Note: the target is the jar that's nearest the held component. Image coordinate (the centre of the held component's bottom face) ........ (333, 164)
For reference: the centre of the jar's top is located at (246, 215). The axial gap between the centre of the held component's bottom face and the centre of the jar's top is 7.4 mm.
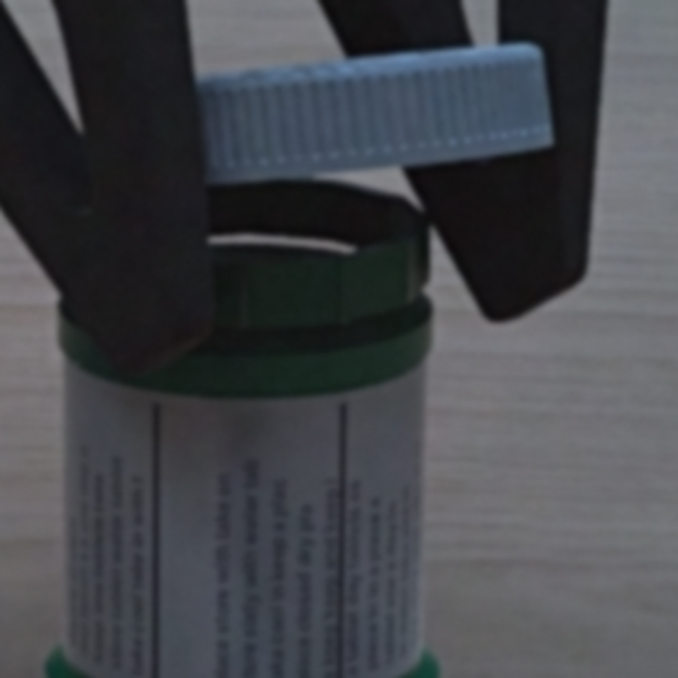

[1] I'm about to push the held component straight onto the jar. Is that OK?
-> No. Tilt the held component's back end 6° right and 12° toward the camera, pivoting on its leading end. Shift the held component 8 mm left and 10 mm away from the camera. Then slide it straight on.
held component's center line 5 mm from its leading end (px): (327, 111)
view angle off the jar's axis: 76°
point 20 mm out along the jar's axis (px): (246, 11)
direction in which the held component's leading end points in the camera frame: [0.10, 0.99, 0.06]
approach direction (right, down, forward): [0.01, 0.96, 0.27]
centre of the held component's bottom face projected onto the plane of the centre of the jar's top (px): (332, 241)
